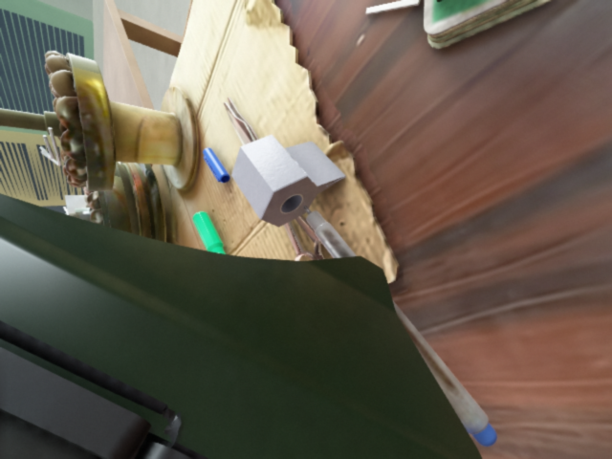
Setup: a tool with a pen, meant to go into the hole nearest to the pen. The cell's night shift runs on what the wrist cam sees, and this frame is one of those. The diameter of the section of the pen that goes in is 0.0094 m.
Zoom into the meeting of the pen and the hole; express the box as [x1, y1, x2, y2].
[250, 170, 350, 270]
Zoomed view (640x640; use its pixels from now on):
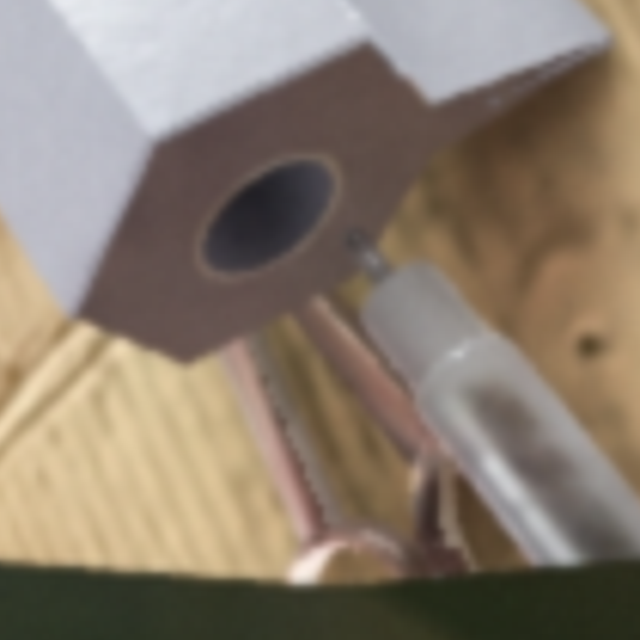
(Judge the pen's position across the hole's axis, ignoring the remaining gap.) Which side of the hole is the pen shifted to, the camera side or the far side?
The far side, 1.8 mm.
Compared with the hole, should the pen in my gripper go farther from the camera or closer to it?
It should go closer to the camera.
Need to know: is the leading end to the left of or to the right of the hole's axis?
right
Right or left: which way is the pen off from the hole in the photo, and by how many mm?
Right, 4.6 mm
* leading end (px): (347, 231)
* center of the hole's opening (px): (269, 218)
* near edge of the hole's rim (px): (243, 186)
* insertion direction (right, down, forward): [-0.55, -0.73, 0.40]
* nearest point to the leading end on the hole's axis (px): (298, 256)
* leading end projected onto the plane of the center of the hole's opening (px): (318, 194)
